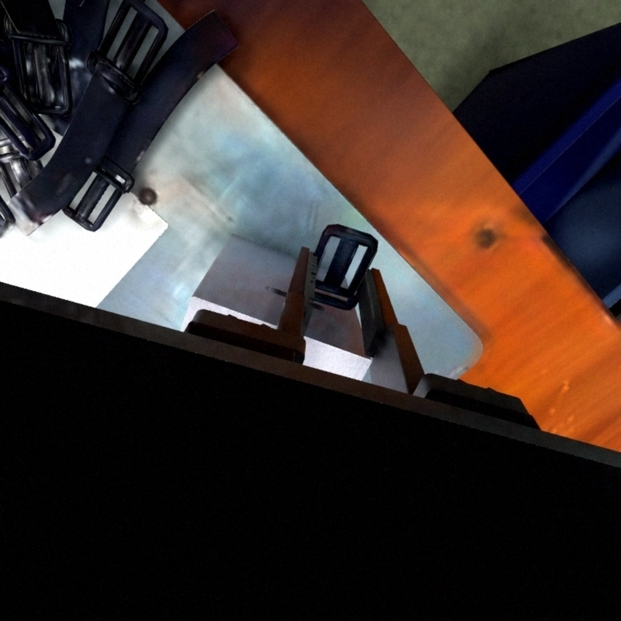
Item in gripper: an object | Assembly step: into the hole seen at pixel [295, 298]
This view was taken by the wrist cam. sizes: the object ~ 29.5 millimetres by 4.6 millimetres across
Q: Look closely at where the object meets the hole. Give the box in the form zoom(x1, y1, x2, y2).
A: zoom(260, 200, 420, 360)
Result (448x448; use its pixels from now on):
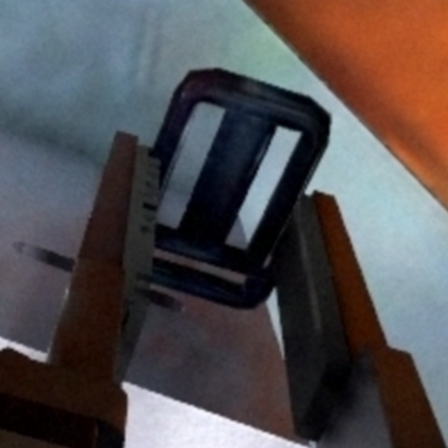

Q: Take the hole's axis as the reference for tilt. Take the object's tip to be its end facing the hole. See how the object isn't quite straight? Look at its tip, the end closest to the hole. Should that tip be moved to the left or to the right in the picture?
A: Left

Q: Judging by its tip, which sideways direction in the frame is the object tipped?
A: Right

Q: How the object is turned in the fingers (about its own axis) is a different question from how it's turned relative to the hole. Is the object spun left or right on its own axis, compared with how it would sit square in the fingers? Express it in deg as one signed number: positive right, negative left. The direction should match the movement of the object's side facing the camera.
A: -1

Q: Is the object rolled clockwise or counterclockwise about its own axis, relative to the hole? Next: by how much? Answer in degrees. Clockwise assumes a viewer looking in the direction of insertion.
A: Clockwise, 2 degrees

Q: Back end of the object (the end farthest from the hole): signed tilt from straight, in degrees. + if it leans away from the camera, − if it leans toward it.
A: -25°

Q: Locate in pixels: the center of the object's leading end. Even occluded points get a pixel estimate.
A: (177, 288)

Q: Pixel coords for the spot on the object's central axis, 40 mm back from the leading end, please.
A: (256, 106)

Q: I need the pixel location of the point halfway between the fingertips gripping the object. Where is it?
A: (214, 200)

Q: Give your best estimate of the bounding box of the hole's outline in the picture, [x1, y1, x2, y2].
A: [12, 241, 184, 311]

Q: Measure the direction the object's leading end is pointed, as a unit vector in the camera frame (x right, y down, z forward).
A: [-0.26, 0.65, 0.71]

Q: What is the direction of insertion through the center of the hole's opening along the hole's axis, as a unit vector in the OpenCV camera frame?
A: [-0.38, 0.85, 0.36]

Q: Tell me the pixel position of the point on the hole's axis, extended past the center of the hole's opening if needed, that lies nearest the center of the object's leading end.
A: (107, 258)

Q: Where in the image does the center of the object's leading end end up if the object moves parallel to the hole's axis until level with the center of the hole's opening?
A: (169, 306)

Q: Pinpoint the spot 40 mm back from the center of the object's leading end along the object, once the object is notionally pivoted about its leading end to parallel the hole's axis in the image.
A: (277, 70)
